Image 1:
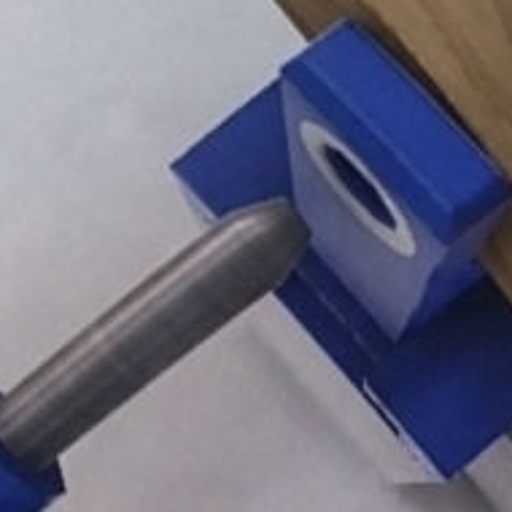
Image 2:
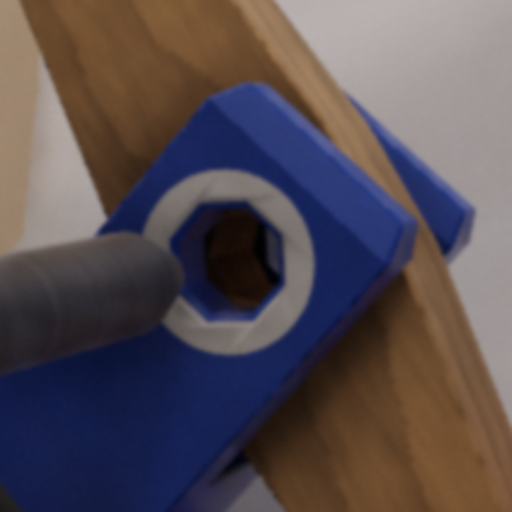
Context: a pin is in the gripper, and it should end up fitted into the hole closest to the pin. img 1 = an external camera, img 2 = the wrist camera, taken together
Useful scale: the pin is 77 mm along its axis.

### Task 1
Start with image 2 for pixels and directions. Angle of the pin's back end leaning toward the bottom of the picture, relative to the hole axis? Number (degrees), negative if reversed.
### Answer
0

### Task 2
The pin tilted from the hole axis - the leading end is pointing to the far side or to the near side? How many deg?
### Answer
8° to the near side

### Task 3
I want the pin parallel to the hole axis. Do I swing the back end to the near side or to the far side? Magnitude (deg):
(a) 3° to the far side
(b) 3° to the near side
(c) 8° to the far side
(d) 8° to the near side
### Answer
d

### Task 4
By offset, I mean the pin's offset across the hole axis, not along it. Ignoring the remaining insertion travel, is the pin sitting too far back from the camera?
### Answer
Yes.

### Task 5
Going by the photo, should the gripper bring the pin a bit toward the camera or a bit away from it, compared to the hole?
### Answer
A bit toward the camera, 4 mm.
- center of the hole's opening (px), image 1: [358, 188]
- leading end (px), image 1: [299, 214]
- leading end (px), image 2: [160, 276]
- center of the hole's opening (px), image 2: [225, 261]
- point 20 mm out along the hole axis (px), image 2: [126, 284]
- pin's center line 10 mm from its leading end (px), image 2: [93, 292]
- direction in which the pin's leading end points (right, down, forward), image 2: [0.54, -0.03, 0.84]
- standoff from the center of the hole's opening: 5 mm
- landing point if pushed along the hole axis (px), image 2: [183, 270]
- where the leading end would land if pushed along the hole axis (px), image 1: [341, 181]
